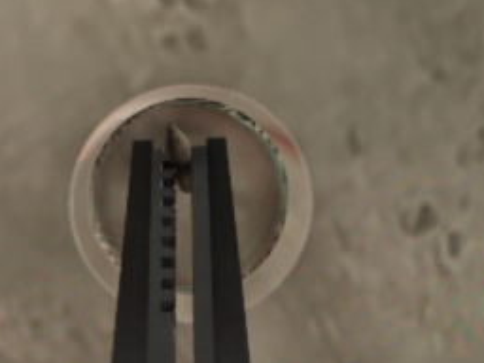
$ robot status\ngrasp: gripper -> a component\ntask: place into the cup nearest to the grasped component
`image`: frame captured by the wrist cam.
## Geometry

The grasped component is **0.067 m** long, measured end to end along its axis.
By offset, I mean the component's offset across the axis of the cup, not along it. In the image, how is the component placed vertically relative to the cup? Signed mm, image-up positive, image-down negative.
+4.9 mm

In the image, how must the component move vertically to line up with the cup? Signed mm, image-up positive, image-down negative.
-4.9 mm

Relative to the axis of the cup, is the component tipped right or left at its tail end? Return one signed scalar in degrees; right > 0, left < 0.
-3.3

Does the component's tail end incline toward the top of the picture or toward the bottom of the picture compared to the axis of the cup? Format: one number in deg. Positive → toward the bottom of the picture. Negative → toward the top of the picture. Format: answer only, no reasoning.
-10.4

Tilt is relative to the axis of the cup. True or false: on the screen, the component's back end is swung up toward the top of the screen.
True

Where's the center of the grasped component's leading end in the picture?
(188, 184)

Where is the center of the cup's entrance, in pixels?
(191, 204)

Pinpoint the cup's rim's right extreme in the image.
(309, 201)

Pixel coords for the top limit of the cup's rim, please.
(190, 87)

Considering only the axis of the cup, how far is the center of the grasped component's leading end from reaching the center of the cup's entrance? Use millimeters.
Unclear when looking along the axis: probably 0 to 4 mm. A side view would help.

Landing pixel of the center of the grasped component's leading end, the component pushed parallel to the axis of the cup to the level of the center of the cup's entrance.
(188, 184)

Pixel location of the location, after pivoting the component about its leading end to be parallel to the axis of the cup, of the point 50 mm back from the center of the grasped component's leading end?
(193, 198)
